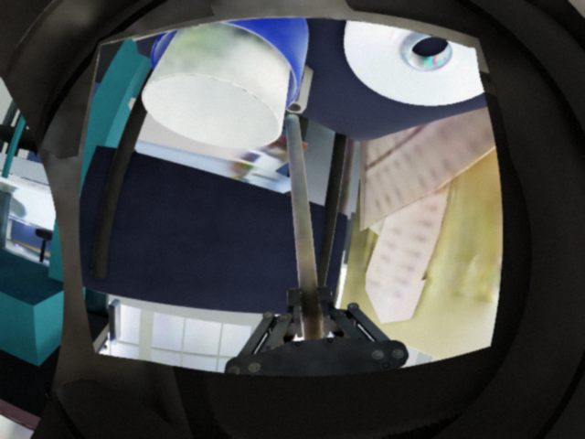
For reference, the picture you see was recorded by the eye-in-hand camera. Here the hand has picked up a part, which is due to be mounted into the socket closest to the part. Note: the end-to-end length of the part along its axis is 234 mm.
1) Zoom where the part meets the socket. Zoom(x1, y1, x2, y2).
zoom(240, 90, 340, 190)
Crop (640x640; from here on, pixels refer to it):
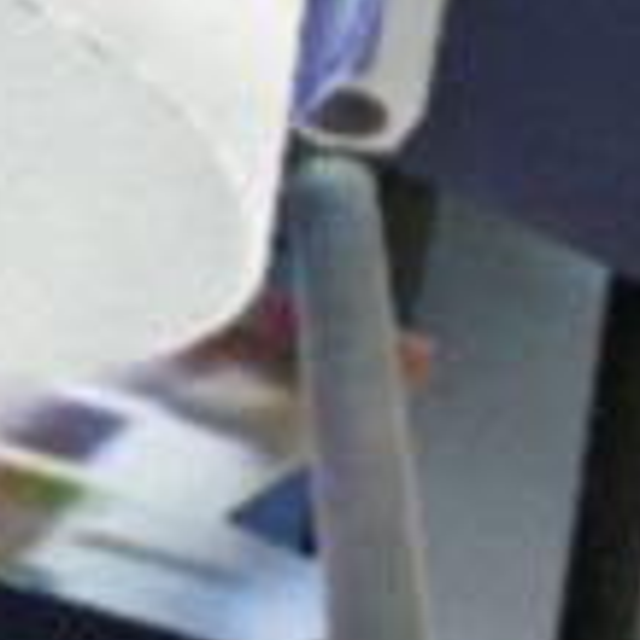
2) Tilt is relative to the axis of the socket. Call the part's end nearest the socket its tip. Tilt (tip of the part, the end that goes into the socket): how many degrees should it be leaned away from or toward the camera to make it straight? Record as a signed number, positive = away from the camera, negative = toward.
-15°
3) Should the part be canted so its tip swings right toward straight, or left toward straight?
Right
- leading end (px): (329, 185)
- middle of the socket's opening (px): (343, 113)
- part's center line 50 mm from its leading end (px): (359, 458)
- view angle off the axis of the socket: 58 degrees
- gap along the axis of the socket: 12.7 mm
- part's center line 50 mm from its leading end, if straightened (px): (265, 492)
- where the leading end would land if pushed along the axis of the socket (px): (344, 115)
